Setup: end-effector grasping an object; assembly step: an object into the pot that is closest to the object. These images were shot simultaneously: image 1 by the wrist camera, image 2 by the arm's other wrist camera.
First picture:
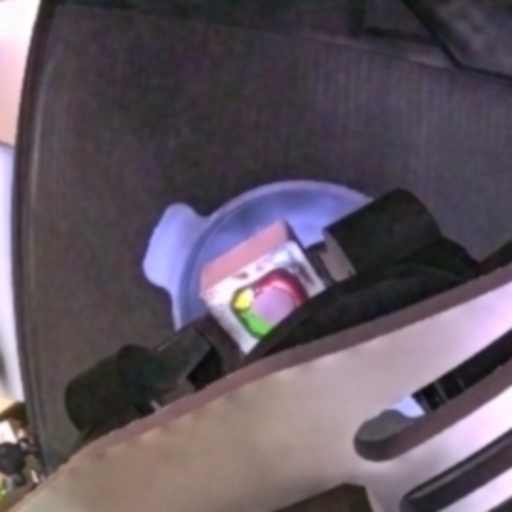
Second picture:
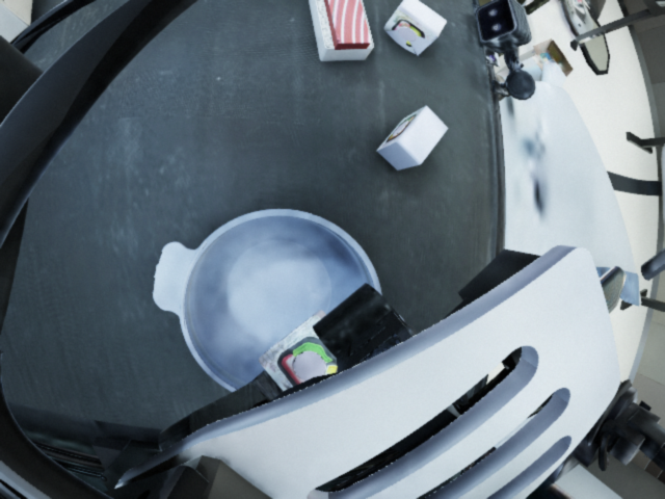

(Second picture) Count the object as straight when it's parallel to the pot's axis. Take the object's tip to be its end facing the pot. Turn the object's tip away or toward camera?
toward
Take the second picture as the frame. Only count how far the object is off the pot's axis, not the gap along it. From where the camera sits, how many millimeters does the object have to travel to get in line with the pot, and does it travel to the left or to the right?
13.1 mm, to the left
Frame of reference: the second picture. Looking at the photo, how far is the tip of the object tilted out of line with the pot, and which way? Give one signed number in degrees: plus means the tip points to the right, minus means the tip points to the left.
13°
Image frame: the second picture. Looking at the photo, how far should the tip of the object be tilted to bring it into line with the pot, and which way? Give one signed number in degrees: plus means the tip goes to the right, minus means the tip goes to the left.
-13°
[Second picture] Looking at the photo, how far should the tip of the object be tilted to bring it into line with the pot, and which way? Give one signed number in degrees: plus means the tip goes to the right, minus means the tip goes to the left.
-13°
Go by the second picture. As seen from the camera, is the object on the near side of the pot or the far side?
far
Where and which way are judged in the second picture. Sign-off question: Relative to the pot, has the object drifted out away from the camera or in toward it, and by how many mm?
Out away from the camera, 22.1 mm
